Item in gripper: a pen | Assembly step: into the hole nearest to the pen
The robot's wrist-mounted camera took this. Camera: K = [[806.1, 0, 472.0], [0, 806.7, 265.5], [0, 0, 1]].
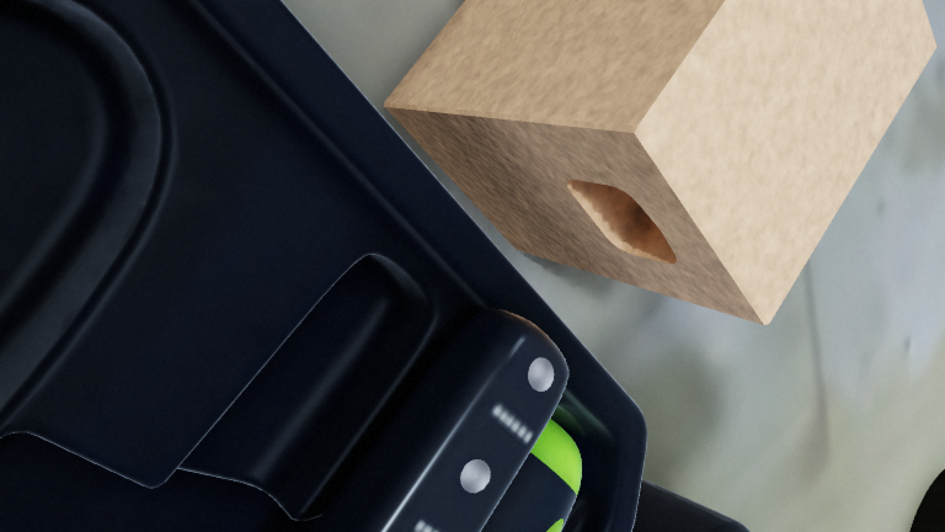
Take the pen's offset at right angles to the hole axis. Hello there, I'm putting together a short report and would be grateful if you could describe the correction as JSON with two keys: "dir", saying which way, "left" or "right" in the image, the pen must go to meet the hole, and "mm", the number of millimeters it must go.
{"dir": "right", "mm": 2}
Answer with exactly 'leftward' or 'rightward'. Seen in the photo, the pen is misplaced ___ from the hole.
leftward
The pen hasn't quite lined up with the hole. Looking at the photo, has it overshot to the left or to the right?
It has overshot to the left.
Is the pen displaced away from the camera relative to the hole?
No
